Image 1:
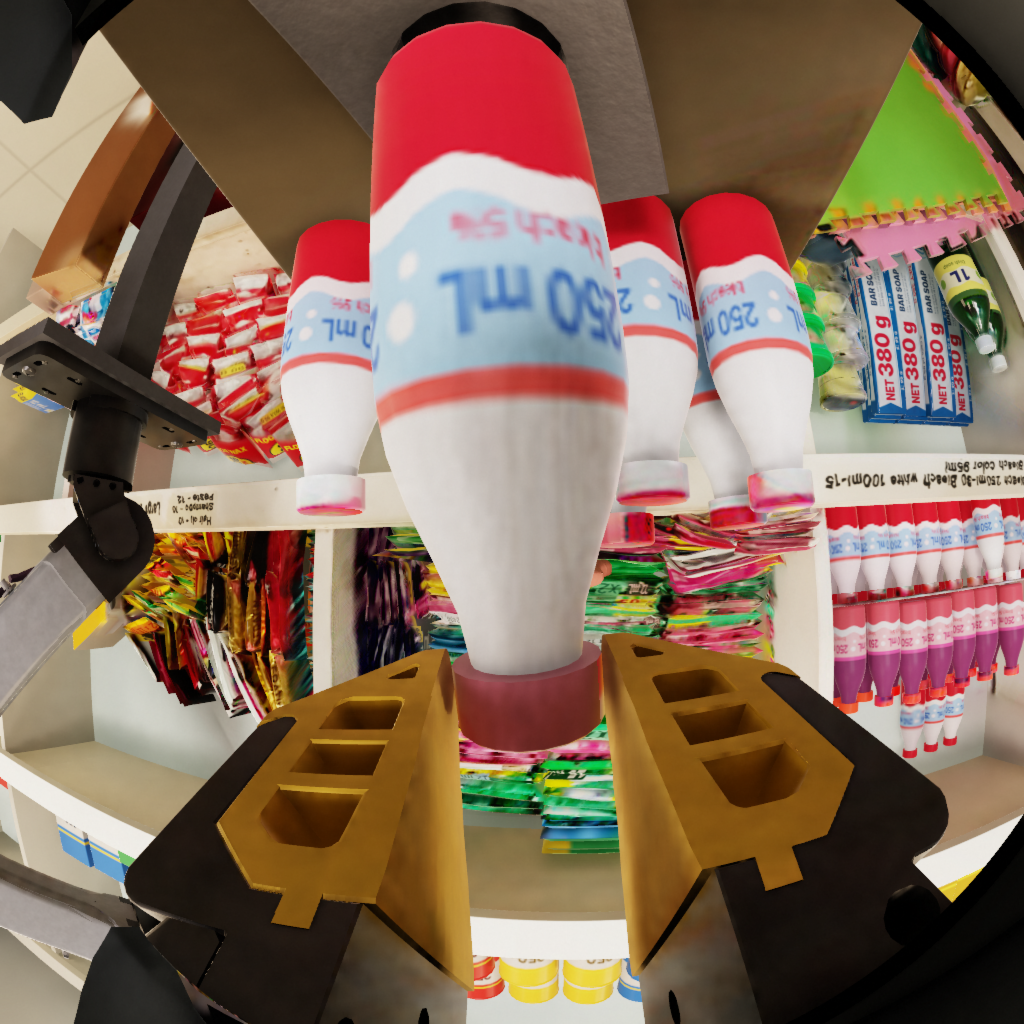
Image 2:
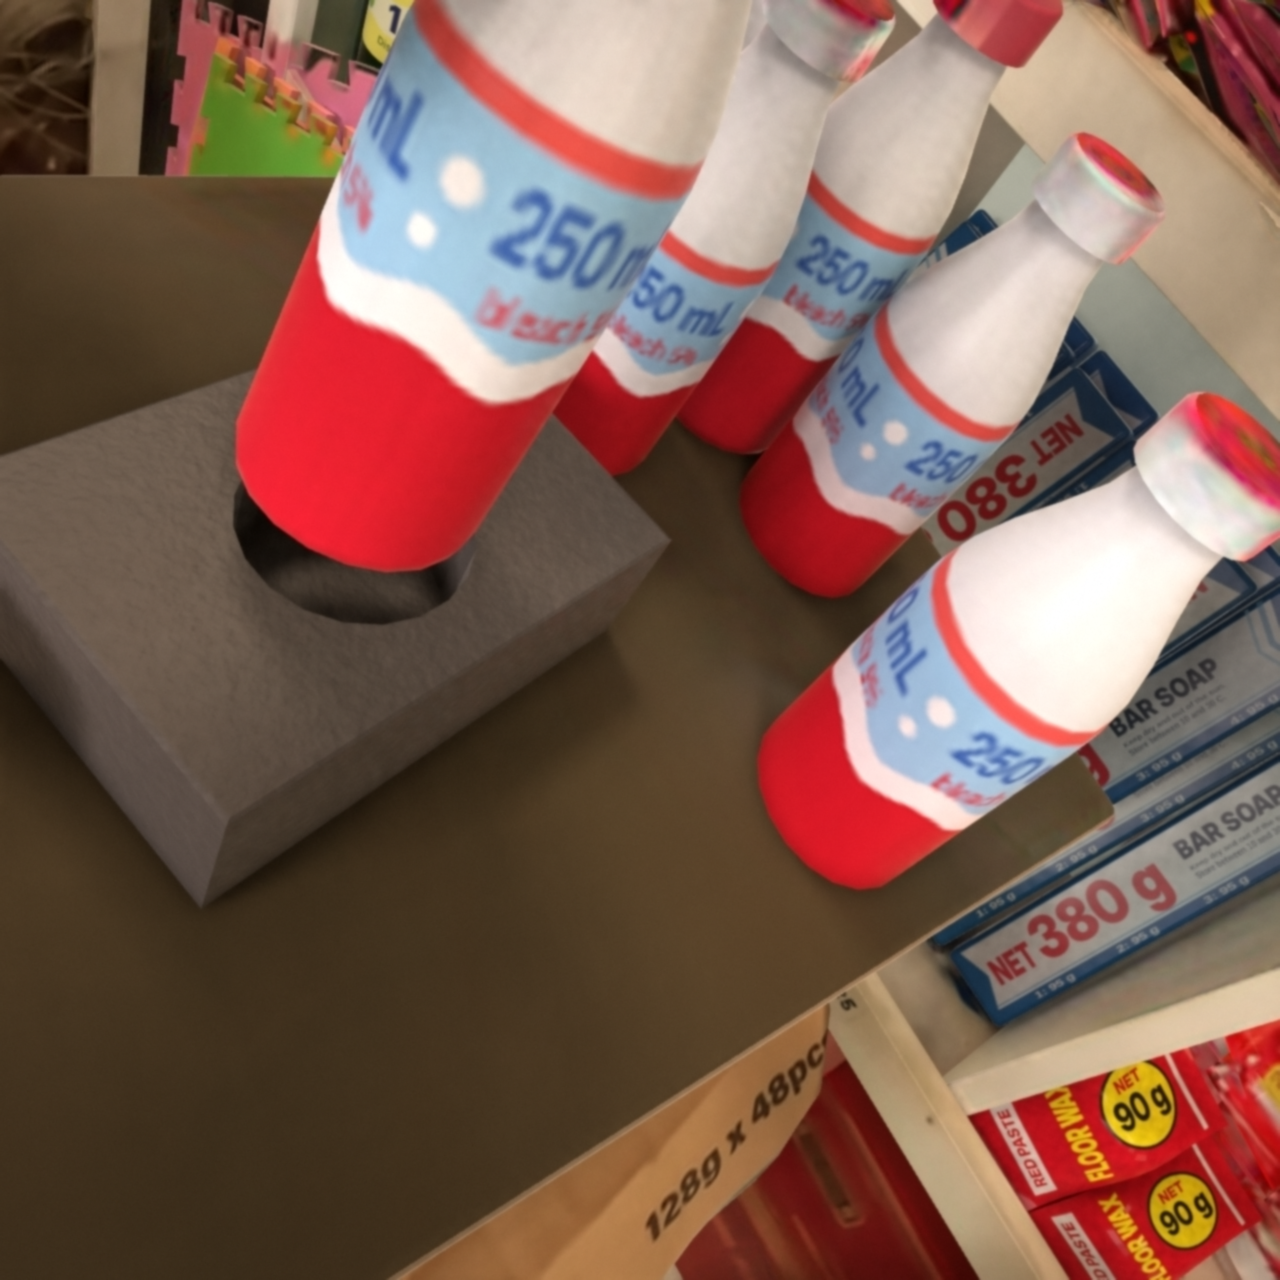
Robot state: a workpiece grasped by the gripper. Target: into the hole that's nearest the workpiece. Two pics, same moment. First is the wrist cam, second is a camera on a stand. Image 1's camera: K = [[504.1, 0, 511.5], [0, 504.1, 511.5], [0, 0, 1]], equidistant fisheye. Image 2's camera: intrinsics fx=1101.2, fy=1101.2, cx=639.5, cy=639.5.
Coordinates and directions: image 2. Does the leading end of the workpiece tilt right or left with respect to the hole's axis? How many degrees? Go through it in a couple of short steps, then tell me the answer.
Leading end at [355, 486]
50 mm back along its center line: [470, 265]
If it were straight, that would be at [425, 278]
The difference has a component of 39.8 px right
At about 6.76 px/mm, that's 39.8 / 6.76 = 5.9 mm
Its tail end leans asin(5.9 / 50) = 7° that way, so its leading end points left
Answer: left, 7 degrees
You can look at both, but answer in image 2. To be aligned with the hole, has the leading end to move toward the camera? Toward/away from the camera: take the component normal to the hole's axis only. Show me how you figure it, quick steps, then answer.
Image 2: leading end at [355, 486], hole at [360, 523]
Image 1: leading end at [474, 88], hole at [478, 78]
Let g be the gap along the axis, d the offset away from image 2's camera, and s the offset to the right in image 2
s ≈ -2.9 mm
In image 2 it looks 6.1 mm out along the axis: 0.64 g + 0.77 d + 0.01 s = 6.1
In image 1 it looks -0.9 mm across the axis (right is positive): 0.89 d - 0.45 s = -0.9
Solving: g = 12.6 mm, d = -2.5 mm
Answer: no
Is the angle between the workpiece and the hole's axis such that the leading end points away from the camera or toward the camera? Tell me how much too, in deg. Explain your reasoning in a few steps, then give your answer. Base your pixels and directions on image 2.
If it were straight, the workpiece would be seen about 41° from end-on
It's seen about 51° from end-on
Its tail end leans 51 - 41 = 10° away from the camera, so its leading end points toward the camera
Answer: toward, 10 degrees
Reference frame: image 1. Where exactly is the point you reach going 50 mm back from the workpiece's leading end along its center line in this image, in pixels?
[489, 254]
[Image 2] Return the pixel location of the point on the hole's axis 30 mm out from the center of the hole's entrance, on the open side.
[396, 419]
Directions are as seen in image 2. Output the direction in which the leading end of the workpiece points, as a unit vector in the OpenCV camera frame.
[-0.52, 0.61, 0.60]
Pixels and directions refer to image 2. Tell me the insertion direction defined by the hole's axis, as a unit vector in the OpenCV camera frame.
[-0.40, 0.52, 0.75]
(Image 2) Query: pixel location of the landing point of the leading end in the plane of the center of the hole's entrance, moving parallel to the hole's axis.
[341, 527]
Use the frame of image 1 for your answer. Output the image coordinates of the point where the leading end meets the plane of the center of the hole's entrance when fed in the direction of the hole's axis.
[476, 66]
